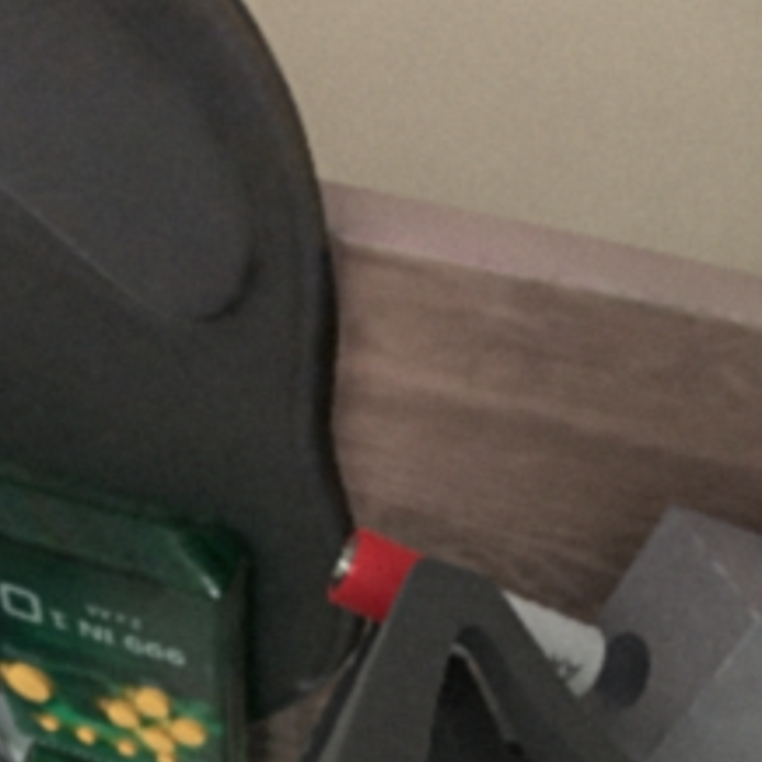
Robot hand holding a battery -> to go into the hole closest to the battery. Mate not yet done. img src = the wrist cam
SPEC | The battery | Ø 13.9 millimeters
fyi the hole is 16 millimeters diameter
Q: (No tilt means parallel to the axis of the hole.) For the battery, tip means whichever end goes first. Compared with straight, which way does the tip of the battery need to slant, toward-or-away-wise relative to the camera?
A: Away from the camera
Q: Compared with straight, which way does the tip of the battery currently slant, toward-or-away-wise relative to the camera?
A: Toward the camera
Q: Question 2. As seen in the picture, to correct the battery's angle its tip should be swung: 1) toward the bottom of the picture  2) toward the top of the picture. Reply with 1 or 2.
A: 2
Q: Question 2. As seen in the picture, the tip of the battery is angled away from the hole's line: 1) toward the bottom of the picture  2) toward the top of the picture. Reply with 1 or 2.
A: 1
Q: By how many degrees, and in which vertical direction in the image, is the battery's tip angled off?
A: 8° down
